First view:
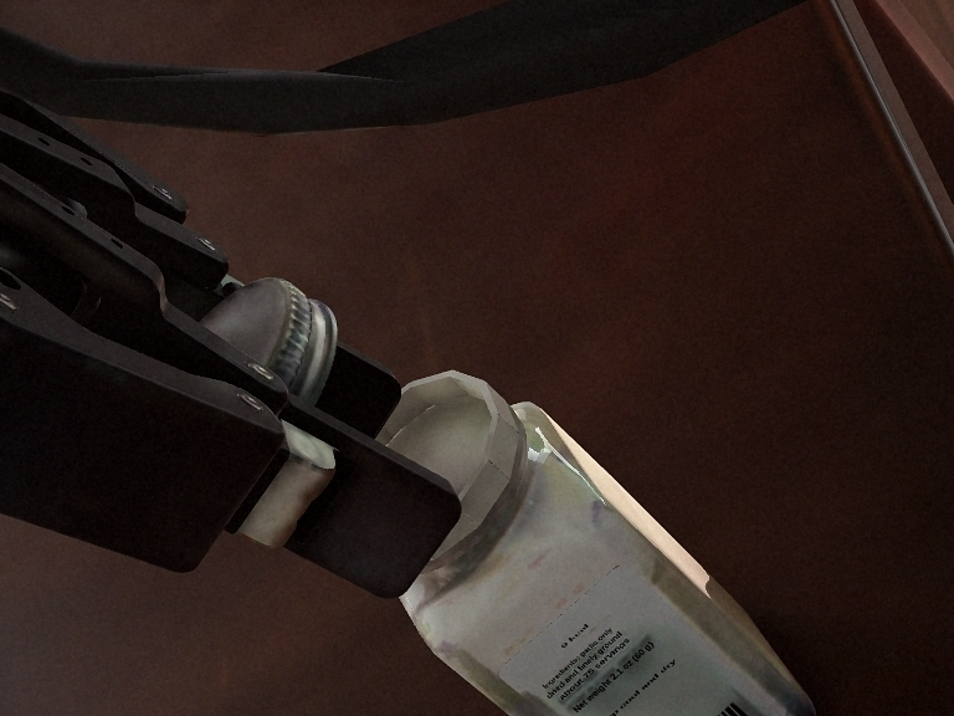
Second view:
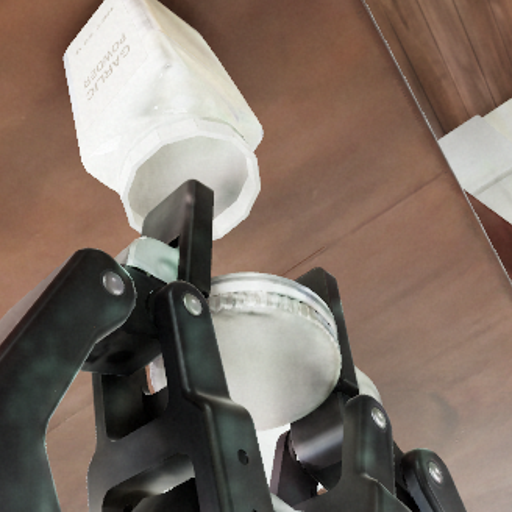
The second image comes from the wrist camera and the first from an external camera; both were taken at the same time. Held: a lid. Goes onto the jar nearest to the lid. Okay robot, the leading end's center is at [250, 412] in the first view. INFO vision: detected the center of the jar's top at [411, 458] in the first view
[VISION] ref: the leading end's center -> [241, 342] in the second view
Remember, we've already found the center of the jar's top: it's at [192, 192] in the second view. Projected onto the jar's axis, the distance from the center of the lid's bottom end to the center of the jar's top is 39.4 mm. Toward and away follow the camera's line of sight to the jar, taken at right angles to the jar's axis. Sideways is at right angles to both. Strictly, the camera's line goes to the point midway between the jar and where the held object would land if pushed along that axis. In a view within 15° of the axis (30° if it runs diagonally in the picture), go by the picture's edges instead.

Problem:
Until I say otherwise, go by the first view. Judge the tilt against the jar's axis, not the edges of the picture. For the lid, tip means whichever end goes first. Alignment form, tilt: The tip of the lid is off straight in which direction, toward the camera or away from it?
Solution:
The tip is off straight by 11° toward the camera.

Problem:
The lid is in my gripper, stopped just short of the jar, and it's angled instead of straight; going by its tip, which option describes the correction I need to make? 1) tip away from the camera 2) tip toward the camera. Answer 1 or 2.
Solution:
1

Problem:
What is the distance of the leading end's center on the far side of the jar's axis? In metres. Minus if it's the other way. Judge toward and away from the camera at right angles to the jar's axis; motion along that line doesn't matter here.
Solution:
-0.0100

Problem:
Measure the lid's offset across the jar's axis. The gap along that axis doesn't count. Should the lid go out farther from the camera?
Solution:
Yes
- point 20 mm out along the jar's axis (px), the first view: [343, 398]
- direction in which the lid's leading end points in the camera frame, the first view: [0.71, 0.56, 0.43]
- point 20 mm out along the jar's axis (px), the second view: [212, 239]
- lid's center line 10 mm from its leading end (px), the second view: [245, 376]
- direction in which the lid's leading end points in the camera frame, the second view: [-0.01, -0.54, 0.84]
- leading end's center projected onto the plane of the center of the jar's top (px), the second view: [200, 236]
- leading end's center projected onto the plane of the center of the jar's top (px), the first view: [390, 533]
